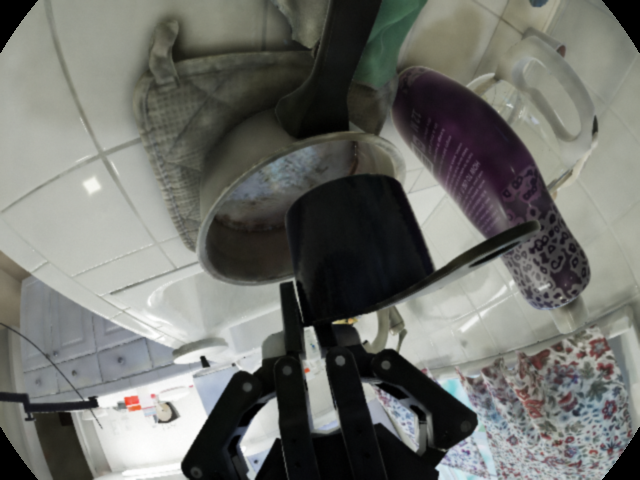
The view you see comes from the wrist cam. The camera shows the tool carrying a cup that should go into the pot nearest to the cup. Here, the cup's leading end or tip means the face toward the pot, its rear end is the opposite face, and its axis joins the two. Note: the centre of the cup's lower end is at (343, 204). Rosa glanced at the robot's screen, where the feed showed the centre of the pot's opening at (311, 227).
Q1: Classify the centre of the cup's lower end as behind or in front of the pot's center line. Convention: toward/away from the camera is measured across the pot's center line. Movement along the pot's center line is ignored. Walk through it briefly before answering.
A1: Leading end at (343, 204), pot at (311, 227)
Gap along the axis ≈ 15.0 mm
Pushed straight in, it lands at (331, 186)
Its miss has a component of 25.6 px toward the viewer
Scale that way ≈ 0.76 px/mm
Offset = 25.6 / 0.76 = 33.7 mm
Answer: In front
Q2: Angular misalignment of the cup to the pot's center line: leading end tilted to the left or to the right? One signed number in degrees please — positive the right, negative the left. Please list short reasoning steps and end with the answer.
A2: Leading end at (343, 204)
50 mm back along its center line: (368, 288)
If it were straight, that would be at (389, 278)
The difference has a component of 23.2 px to the left
At about 1.93 px/mm, that's 23.2 / 1.93 = 12.0 mm
Its rear end leans asin(12.0 / 50) = 14° that way, so its leading end points to the right
Answer: 14
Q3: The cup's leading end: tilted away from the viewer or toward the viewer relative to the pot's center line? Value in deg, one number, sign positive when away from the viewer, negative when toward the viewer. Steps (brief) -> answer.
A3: If it were straight, the cup would be seen about 61° from end-on
It's seen about 67° from end-on
Its rear end leans 67 - 61 = 6° away from the viewer, so its leading end points toward the viewer
Answer: -6
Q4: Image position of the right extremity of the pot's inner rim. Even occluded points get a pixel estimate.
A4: (401, 175)
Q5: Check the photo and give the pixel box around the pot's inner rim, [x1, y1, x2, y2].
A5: [205, 138, 400, 281]
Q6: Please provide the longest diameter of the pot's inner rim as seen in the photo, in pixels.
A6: 214
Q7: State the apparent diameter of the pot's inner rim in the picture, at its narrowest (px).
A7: 112
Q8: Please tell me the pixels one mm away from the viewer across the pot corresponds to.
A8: 0.6
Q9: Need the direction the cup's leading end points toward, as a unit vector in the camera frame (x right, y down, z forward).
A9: [-0.24, -0.93, 0.29]
